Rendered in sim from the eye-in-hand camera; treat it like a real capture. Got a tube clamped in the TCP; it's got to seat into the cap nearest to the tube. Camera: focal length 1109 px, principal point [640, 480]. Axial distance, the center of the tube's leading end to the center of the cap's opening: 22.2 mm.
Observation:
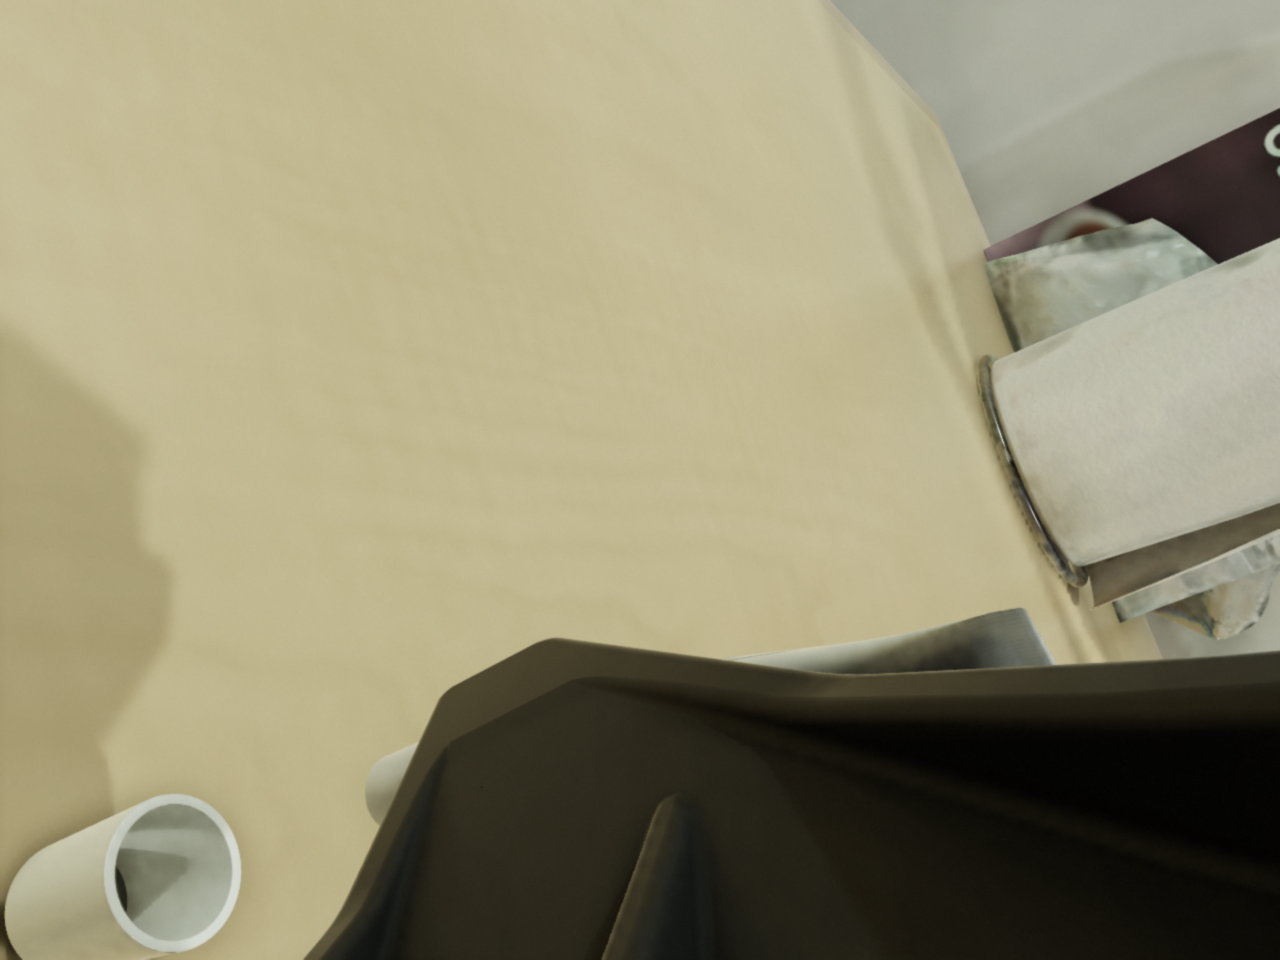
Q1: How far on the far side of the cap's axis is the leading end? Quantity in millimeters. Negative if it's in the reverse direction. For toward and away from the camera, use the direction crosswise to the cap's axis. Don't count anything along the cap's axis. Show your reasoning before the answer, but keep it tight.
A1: Leading end at [387, 792], cap at [176, 870]
Gap along the axis ≈ 22.2 mm
Pushed straight in, it lands at [237, 842]
Its miss has a component of 66.2 px to the far side
Scale that way ≈ 8.67 px/mm
Offset = 66.2 / 8.67 = 7.6 mm
Answer: 7.6
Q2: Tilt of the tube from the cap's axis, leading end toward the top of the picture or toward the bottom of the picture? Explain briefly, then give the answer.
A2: Leading end at [387, 792]
10 mm back along its center line: [467, 783]
If it were straight, that would be at [465, 767]
The difference has a component of 15.7 px toward the bottom of the picture
At about 11.23 px/mm, that's 15.7 / 11.23 = 1.4 mm
Its rear end leans asin(1.4 / 10) = 8° that way, so its leading end points toward the top of the picture
Answer: Up
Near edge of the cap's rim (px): [117, 890]
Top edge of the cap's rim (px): [162, 805]
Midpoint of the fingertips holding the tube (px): [566, 740]
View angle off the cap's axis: 36°
